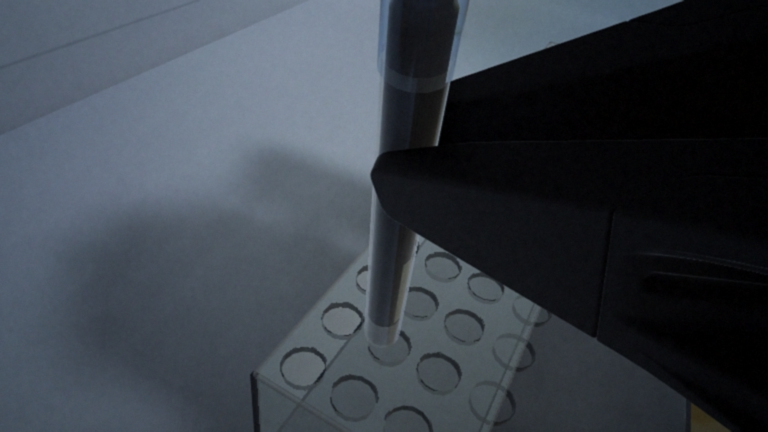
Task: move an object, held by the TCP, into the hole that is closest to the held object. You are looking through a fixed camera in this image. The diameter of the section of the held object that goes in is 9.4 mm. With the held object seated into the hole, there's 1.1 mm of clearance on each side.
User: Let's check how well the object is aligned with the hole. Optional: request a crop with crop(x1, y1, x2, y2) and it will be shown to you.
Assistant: crop(270, 200, 450, 380)
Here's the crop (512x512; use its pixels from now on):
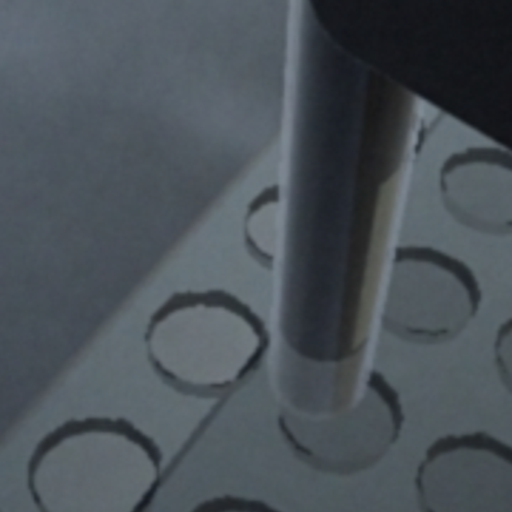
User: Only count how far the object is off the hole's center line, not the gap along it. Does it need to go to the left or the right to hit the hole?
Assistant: right
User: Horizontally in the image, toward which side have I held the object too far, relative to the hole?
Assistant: The left.
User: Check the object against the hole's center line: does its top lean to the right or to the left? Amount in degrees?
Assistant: 1 degree left
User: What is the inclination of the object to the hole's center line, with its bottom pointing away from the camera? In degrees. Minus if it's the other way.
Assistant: 13
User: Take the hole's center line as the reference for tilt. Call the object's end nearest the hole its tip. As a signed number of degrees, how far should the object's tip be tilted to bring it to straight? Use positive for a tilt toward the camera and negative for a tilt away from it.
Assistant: +13°
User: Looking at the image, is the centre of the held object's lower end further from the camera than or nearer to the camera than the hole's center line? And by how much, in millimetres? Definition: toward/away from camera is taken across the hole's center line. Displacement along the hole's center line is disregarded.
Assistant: 1.8 mm nearer
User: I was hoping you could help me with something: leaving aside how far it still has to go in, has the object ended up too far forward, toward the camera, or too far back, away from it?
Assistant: forward
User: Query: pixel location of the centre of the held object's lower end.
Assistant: (318, 371)
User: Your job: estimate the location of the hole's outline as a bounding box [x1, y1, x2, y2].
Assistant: [280, 361, 397, 462]
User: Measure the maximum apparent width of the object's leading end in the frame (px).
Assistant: 102
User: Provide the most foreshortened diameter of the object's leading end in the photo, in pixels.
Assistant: 94
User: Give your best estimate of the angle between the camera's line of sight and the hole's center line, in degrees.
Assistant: 35
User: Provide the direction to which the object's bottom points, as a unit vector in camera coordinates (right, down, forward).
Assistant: [-0.05, 0.58, 0.81]
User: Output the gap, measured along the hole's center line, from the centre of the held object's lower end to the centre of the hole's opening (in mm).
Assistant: 7.8
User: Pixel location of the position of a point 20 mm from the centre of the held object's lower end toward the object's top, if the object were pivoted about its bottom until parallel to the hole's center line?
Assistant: (346, 230)
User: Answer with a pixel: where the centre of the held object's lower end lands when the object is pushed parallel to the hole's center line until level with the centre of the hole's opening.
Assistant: (309, 419)
